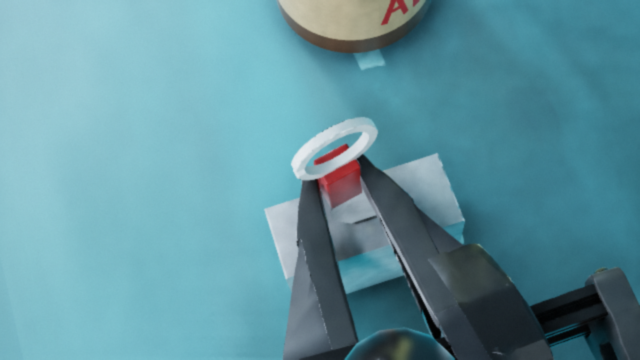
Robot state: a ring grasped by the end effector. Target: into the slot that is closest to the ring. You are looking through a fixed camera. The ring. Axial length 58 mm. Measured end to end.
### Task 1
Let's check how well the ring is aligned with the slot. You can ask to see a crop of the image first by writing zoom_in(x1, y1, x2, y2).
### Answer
zoom_in(260, 60, 460, 260)
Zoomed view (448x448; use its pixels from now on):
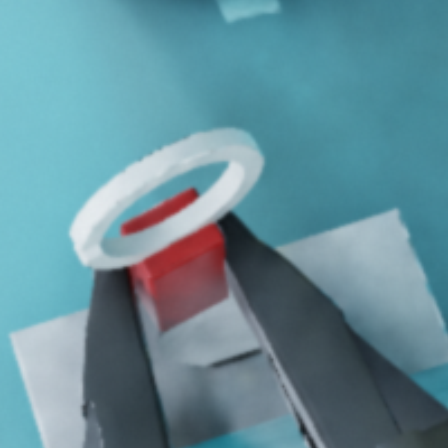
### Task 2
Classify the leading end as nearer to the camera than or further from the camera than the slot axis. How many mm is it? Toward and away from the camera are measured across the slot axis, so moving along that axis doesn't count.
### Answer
further, 6.3 mm
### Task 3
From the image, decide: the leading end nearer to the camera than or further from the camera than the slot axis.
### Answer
further
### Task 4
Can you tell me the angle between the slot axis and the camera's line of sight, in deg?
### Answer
19.2 deg
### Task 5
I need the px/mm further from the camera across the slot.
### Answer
5.6
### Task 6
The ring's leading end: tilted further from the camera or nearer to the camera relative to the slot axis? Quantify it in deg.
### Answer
further, 1.5 deg
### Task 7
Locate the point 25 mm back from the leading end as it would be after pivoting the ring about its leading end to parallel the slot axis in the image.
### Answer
[173, 235]
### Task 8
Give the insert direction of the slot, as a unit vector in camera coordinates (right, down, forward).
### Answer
[0.07, 0.35, 0.93]
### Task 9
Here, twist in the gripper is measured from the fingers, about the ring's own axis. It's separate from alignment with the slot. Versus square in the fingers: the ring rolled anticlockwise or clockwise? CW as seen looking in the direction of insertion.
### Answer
anticlockwise
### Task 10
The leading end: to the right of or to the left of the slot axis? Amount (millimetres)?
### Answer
left, 9.4 mm
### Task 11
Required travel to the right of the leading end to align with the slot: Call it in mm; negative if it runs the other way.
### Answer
9.4
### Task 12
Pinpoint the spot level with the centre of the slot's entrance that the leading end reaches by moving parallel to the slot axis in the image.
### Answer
[182, 295]
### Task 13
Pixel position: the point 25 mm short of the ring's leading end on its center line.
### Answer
[173, 239]
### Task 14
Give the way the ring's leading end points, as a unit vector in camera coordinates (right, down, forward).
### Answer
[0.07, 0.33, 0.94]
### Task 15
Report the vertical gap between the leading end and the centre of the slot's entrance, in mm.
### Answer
2.8 mm
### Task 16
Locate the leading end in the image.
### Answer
[181, 289]
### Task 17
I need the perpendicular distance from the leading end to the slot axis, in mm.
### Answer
11.3 mm
